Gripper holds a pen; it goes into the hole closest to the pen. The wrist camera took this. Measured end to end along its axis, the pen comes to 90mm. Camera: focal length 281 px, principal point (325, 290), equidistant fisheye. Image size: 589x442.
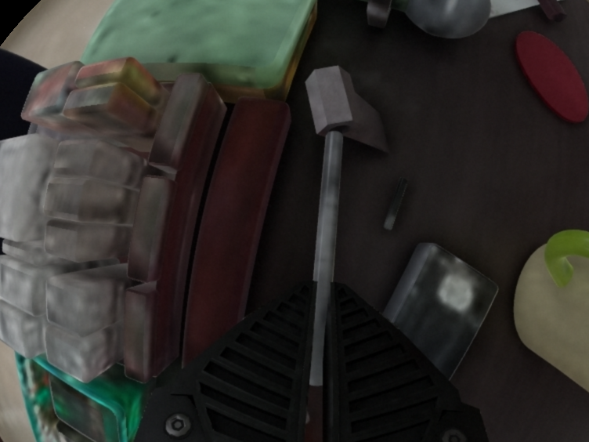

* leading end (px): (334, 134)
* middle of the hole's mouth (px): (340, 129)
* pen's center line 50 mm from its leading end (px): (324, 264)
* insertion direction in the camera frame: [-0.19, -0.97, -0.18]
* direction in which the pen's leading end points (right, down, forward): [0.08, -1.00, 0.04]
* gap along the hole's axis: 1.8 mm
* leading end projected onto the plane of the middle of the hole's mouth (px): (333, 130)

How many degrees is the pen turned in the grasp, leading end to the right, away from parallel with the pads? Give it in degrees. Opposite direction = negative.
0

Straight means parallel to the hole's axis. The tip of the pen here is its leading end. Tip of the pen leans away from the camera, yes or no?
Yes

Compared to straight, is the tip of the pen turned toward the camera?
No

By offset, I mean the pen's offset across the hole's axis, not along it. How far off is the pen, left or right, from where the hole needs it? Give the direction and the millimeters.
2.5 mm left

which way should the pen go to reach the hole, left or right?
right

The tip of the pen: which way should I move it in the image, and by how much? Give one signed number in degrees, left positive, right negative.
13°

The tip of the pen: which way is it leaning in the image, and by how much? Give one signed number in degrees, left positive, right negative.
-13°
